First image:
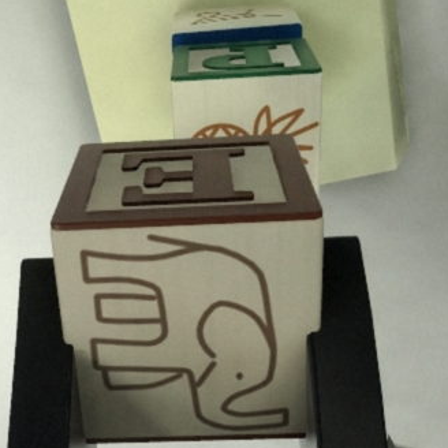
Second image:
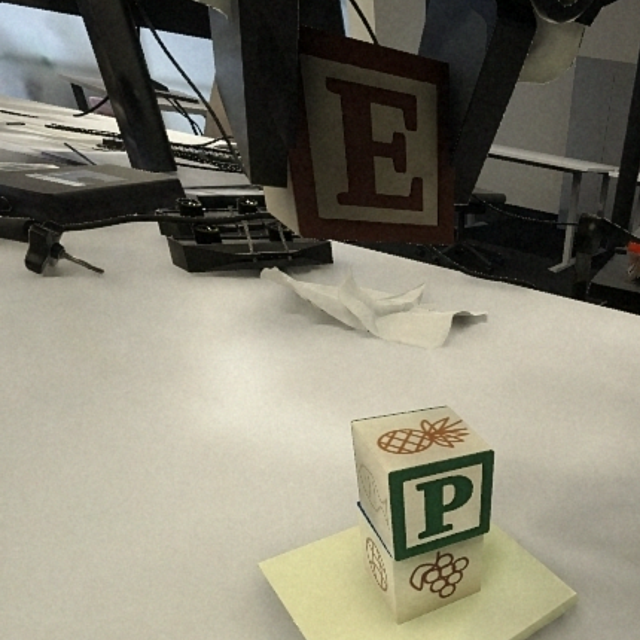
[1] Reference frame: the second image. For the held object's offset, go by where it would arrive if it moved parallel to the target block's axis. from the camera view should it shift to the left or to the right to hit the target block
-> to the right
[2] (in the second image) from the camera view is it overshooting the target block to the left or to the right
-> to the left
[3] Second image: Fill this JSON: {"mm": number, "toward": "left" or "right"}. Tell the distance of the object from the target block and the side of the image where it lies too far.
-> {"mm": 11.6, "toward": "left"}
